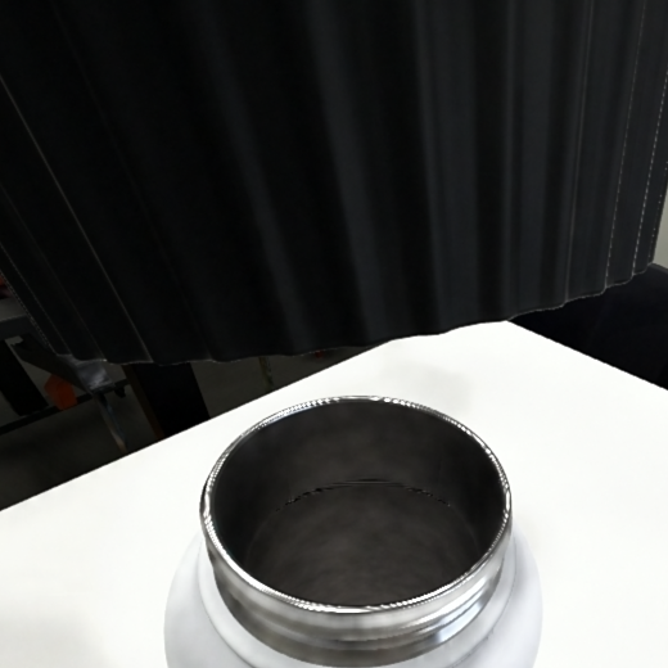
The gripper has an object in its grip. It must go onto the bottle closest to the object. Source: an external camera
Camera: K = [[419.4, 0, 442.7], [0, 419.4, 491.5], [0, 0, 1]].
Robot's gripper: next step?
Tilt the object's top 11° right and 13° closer to the camera, pivoting on its bottom. Then guide it straight on.

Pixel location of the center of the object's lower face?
[365, 279]

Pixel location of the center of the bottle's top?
[366, 477]

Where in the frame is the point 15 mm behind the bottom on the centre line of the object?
[337, 128]

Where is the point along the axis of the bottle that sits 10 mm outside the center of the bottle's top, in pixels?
[365, 437]

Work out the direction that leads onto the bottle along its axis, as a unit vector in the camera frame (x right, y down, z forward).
[-0.12, 0.69, 0.71]

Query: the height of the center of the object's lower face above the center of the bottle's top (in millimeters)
36.5

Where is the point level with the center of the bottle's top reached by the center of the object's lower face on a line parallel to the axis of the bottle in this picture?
[367, 478]

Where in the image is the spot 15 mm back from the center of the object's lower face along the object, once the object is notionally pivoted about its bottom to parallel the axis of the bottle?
[364, 128]
